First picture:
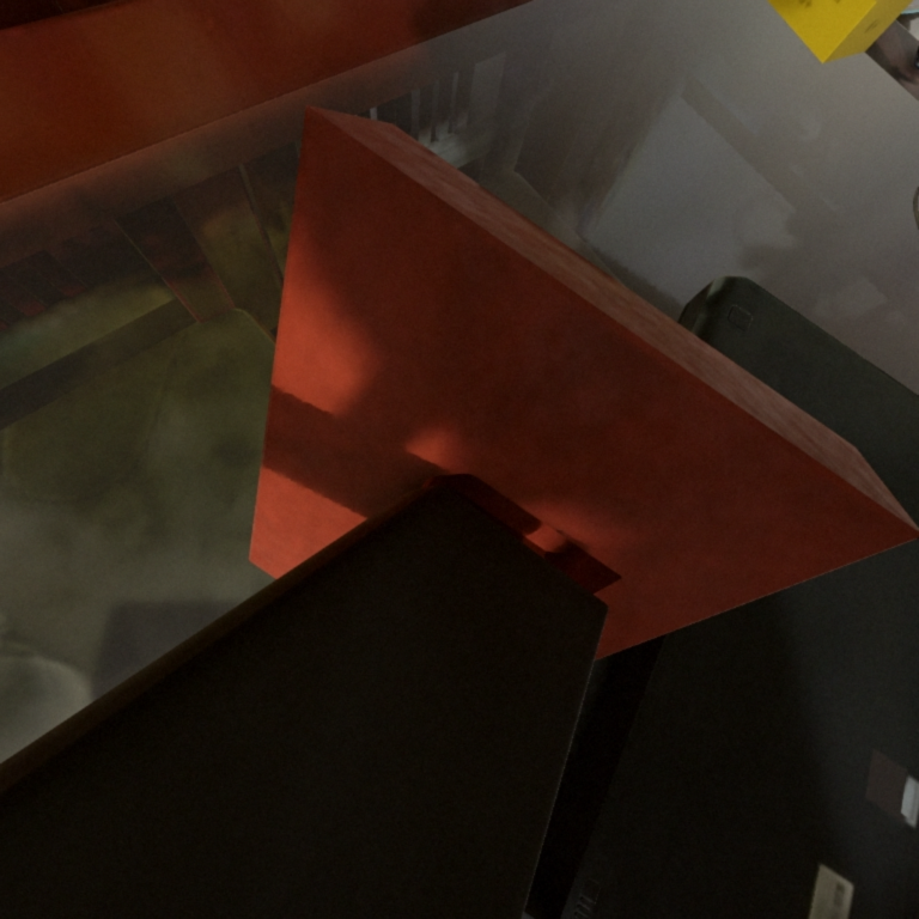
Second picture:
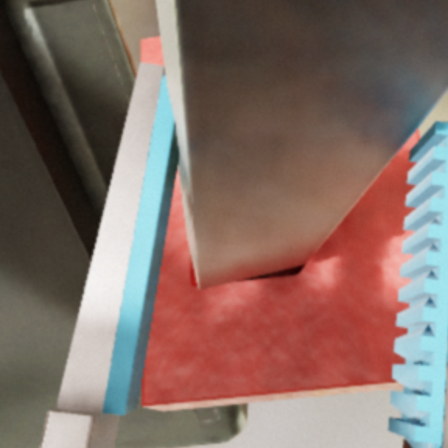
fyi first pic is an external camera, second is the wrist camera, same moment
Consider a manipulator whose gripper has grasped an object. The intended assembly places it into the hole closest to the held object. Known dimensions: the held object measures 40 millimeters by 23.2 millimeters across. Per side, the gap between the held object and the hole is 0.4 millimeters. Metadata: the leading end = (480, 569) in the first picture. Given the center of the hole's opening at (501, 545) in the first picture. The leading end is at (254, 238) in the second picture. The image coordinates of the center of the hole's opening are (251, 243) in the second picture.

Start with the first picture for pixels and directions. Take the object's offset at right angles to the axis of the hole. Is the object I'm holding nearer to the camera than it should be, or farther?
It's nearer than it should be.

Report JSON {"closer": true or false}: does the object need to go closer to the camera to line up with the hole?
{"closer": false}
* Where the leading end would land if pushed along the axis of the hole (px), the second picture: (259, 246)
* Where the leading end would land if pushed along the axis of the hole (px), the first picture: (494, 535)

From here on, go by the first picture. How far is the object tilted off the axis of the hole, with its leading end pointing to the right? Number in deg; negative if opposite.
11.0

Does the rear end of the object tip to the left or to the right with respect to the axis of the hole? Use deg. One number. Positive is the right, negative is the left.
-11.0
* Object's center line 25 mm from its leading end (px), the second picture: (259, 221)
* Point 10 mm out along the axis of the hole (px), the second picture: (245, 234)

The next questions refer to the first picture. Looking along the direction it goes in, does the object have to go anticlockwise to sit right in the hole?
No

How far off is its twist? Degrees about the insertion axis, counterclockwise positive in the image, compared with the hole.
+9.8

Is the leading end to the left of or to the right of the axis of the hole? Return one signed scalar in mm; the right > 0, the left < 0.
-2

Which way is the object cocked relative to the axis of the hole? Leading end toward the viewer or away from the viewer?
Away

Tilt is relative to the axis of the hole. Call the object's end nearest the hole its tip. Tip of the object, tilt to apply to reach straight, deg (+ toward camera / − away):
10.1°
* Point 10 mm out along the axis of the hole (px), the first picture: (486, 583)
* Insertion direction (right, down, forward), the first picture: [0.37, -0.55, 0.75]

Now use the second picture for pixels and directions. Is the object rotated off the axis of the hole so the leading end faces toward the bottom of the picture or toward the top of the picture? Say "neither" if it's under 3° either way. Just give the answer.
Up

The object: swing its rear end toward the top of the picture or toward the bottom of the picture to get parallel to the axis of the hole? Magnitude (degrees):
Up, 5.3°

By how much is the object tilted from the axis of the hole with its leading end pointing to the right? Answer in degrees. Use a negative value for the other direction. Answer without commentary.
-13.9

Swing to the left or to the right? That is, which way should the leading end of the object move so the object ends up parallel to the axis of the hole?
Right
